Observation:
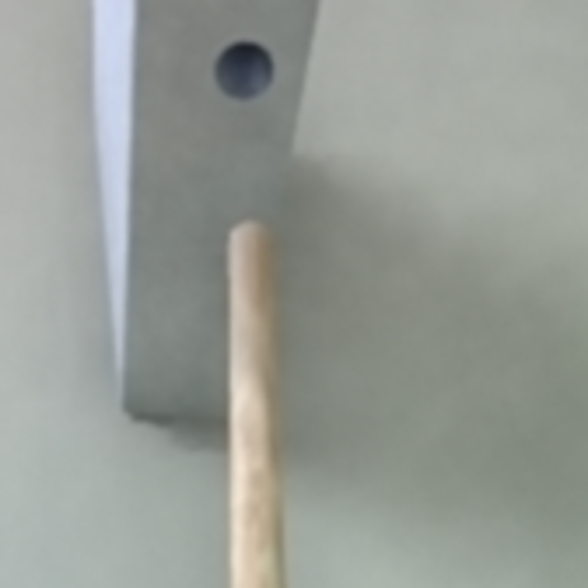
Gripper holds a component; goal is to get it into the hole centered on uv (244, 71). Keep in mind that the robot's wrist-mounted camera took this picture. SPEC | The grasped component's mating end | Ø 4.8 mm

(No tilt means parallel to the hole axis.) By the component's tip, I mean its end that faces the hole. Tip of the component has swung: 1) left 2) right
2
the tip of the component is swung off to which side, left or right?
right
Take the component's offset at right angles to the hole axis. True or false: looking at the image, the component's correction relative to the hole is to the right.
True
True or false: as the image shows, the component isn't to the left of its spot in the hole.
False
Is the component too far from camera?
Yes
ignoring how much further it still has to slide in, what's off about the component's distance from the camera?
it's too far
